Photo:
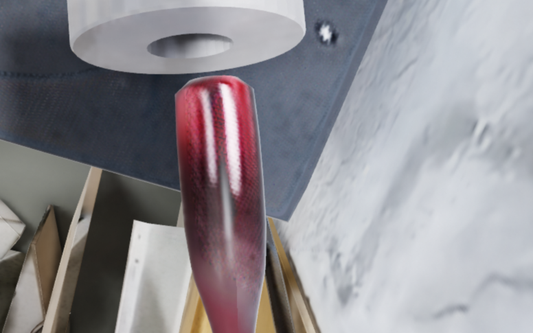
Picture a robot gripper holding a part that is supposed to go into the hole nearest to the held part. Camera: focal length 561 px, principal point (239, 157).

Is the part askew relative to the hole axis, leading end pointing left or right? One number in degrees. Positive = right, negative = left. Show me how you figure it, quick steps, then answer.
Leading end at (213, 80)
30 mm back along its center line: (224, 225)
If it were straight, that would be at (226, 225)
The difference has a component of 1.2 px left
At about 4.9 px/mm, that's 1.2 / 4.9 = 0.2 mm
Its tail end leans asin(0.2 / 30) = 0° that way
Final answer: 0

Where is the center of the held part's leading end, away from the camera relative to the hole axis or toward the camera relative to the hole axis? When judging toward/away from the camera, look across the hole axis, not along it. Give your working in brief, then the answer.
Leading end at (213, 80), hole at (190, 46)
Gap along the axis ≈ 9.0 mm
Pushed straight in, it lands at (209, 38)
Its miss has a component of 7.0 px toward the camera
Scale that way ≈ 1.35 px/mm
Offset = 7.0 / 1.35 = 5.2 mm
Final answer: Toward

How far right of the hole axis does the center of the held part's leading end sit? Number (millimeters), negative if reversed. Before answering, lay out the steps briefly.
Leading end at (213, 80), hole at (190, 46)
Gap along the axis ≈ 9.0 mm
Pushed straight in, it lands at (209, 38)
Its miss has a component of 20.1 px right
Scale that way ≈ 4.7 px/mm
Offset = 20.1 / 4.7 = 4.3 mm
Final answer: 4.3

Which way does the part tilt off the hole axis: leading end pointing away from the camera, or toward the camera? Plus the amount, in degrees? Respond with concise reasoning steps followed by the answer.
If it were straight, the part would be seen about 78° from end-on
It's seen about 79° from end-on
Its tail end leans 79 - 78 = 1° away from the camera, so its leading end points toward the camera
Final answer: Toward, 1°
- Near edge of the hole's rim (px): (188, 33)
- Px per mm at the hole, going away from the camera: 1.3
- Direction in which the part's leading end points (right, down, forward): [-0.08, -1.00, 0.05]
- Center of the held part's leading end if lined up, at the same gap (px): (193, 87)
